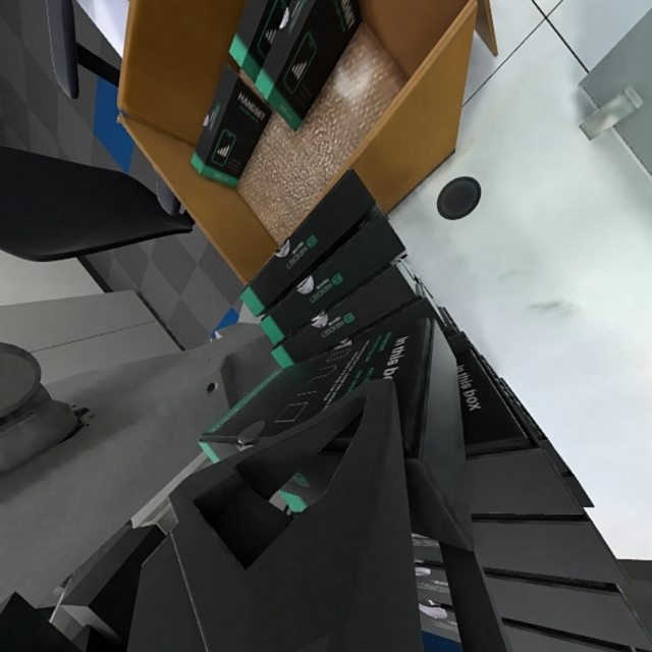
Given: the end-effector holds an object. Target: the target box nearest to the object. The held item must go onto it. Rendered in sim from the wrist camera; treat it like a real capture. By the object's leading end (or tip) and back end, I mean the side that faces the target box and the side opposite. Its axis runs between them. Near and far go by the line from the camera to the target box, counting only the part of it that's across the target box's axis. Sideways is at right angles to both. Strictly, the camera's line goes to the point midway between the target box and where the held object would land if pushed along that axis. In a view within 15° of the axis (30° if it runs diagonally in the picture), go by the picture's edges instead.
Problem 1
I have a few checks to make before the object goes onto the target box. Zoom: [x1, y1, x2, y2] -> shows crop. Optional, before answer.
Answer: [200, 200, 520, 520]
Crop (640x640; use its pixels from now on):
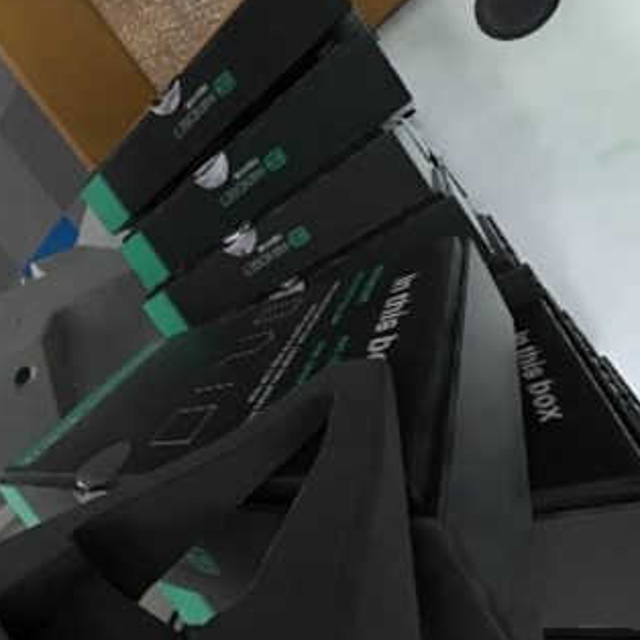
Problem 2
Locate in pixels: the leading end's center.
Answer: (279, 333)
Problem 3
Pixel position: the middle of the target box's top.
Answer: (304, 313)
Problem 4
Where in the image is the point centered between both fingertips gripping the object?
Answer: (409, 437)
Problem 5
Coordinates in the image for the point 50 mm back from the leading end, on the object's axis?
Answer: (229, 401)
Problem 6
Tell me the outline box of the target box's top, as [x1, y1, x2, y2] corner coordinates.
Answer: [179, 191, 498, 391]
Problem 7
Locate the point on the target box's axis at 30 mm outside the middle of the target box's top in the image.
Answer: (289, 339)
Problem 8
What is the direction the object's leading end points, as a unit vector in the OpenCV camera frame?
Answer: [0.47, -0.41, 0.78]
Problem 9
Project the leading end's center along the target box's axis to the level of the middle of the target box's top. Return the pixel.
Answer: (298, 305)
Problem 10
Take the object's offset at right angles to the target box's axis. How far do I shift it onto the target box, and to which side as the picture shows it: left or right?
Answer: 6 mm to the right
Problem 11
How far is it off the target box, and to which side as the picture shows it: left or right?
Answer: 6 mm to the left
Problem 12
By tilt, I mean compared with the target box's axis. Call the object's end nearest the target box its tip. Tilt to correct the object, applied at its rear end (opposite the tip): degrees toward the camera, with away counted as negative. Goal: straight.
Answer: 9°
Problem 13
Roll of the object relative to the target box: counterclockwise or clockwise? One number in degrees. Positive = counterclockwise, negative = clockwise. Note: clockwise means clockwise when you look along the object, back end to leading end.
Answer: -6
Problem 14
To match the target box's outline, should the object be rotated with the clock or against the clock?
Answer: against
